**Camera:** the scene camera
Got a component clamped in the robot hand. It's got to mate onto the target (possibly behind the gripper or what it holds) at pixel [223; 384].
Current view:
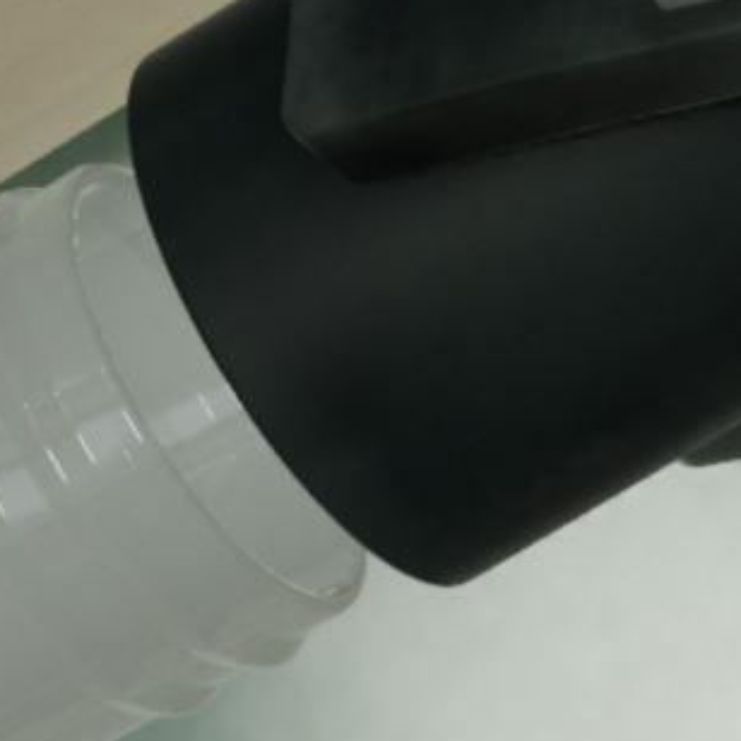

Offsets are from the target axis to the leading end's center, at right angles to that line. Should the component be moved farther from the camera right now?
No
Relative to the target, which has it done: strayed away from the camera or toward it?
away
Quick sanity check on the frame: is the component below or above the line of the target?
Above
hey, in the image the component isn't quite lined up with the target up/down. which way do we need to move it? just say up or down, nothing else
down
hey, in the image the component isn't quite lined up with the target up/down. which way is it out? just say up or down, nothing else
up
